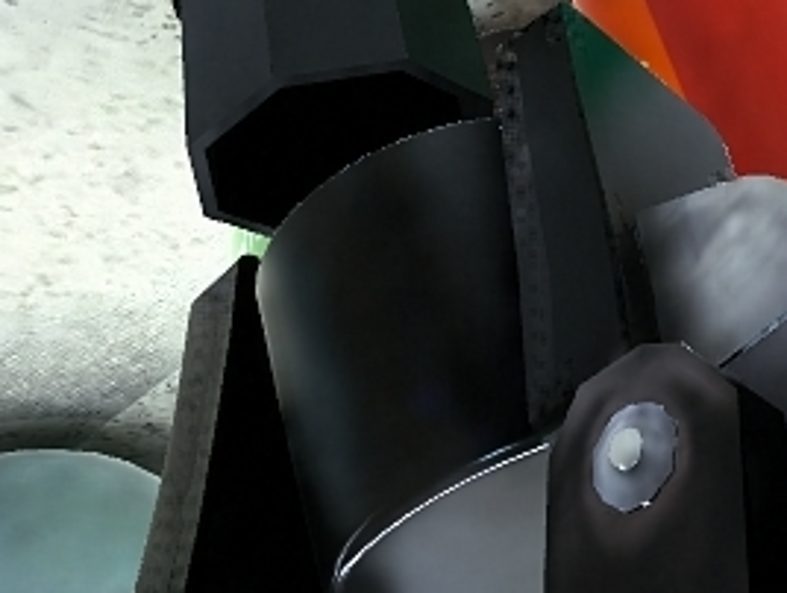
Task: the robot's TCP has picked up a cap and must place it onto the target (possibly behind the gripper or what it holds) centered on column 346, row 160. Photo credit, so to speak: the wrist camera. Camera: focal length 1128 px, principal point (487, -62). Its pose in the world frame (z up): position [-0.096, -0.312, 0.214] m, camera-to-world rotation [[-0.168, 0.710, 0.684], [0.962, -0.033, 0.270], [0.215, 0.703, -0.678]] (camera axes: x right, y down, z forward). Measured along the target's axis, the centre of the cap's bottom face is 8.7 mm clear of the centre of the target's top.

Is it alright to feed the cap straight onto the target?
No. Swing the cap's rear end 5° left, pivoting on its leading end. Shift the cap 7.4 mm left and 2.8 mm closer to the camera. Then guide it straight on.
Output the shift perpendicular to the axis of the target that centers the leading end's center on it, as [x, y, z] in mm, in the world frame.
[-1.1, -7.8, 0.0]
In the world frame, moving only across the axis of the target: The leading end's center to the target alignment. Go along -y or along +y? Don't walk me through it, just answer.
-y
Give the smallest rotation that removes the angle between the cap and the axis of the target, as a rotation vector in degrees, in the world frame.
[5, 3, 0]
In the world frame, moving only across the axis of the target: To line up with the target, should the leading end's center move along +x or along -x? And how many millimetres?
-x, 1.1 mm
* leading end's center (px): (446, 241)
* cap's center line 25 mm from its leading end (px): (540, 531)
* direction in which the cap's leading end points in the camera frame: [-0.30, -0.66, 0.69]
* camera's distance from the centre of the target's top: 10.6 cm
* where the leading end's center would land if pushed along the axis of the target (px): (428, 159)
